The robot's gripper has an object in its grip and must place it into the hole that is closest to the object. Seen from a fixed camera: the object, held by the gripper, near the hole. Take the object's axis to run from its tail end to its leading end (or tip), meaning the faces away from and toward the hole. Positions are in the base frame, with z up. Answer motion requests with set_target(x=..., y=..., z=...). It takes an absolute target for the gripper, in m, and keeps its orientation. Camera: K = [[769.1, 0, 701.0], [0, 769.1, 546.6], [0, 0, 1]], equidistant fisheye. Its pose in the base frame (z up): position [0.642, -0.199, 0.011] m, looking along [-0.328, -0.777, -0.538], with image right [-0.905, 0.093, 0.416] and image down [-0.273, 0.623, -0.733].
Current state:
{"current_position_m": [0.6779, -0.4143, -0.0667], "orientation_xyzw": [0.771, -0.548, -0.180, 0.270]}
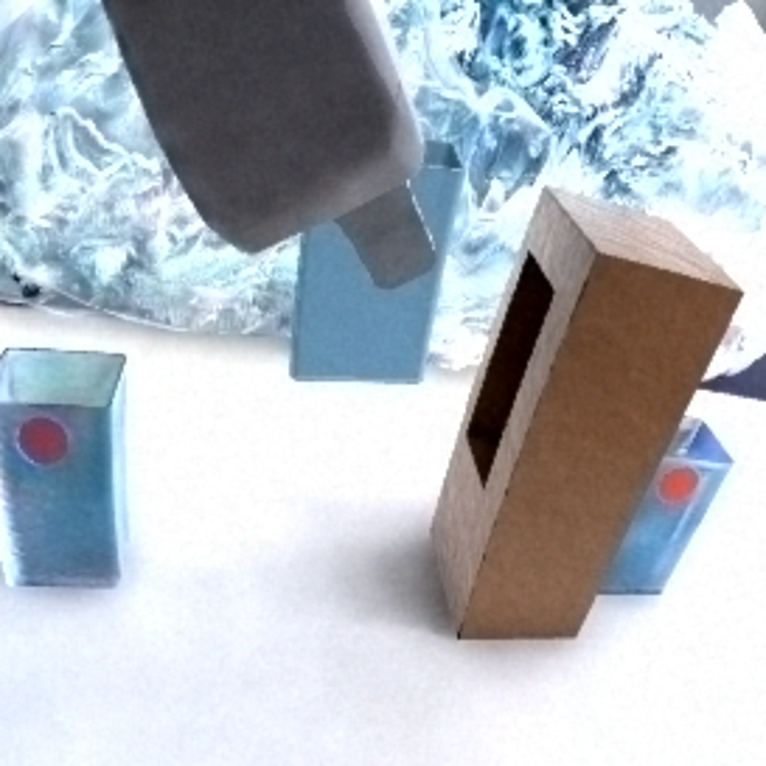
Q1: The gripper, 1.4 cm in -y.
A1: set_target(x=0.6779, y=-0.4283, z=-0.0667)
